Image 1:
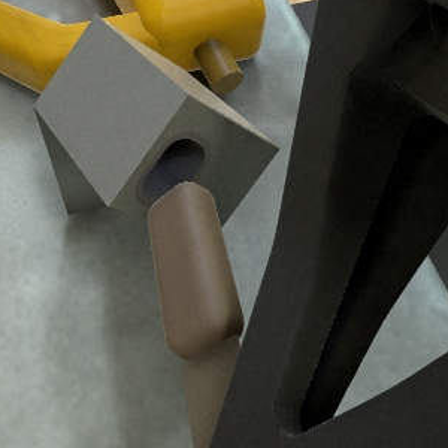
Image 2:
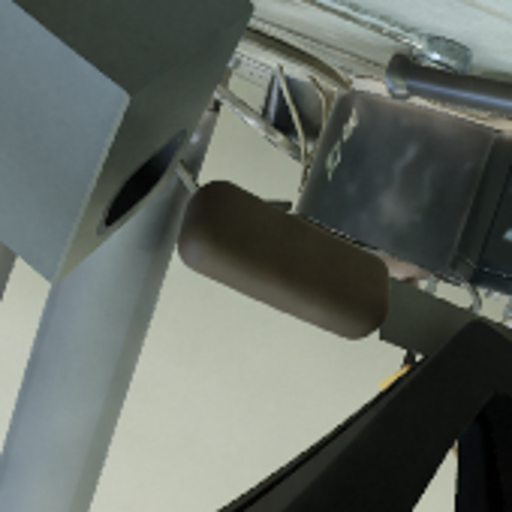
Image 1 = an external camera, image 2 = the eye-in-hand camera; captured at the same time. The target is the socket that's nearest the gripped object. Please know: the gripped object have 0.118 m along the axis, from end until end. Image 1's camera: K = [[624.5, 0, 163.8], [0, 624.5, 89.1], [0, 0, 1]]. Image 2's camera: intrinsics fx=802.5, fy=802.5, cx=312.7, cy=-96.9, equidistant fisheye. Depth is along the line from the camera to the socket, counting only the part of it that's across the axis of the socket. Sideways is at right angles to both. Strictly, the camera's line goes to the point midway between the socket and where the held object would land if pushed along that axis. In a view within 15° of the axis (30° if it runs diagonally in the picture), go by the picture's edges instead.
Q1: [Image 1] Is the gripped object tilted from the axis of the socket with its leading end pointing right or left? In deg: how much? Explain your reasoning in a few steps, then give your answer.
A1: Leading end at [178, 196]
30 mm back along its center line: [205, 334]
If it were straight, that would be at [269, 297]
The difference has a component of 72.4 px left
At about 5.95 px/mm, that's 72.4 / 5.95 = 12.2 mm
Its back end leans asin(12.2 / 30) = 24° that way, so its leading end points right
Answer: 24 degrees right
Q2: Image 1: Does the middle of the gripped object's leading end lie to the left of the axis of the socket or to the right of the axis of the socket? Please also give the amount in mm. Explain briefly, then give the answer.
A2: Leading end at [178, 196], socket at [173, 171]
Gap along the axis ≈ 7.0 mm
Pushed straight in, it lands at [161, 177]
Its miss has a component of 13.4 px left
Scale that way ≈ 4.67 px/mm
Offset = 13.4 / 4.67 = 2.9 mm
Answer: 2.9 mm left
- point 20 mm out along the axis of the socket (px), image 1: [227, 228]
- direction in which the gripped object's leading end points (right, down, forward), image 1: [-0.14, -0.65, 0.75]
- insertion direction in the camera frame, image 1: [-0.50, -0.45, 0.74]
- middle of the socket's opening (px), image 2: [142, 182]
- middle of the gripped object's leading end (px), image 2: [187, 213]
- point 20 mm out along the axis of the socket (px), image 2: [262, 269]
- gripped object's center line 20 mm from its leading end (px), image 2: [308, 272]
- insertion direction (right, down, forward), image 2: [-0.82, -0.52, 0.24]
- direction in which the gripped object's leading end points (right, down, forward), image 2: [-0.83, -0.53, -0.18]
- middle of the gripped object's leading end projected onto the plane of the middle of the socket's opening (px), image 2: [147, 183]
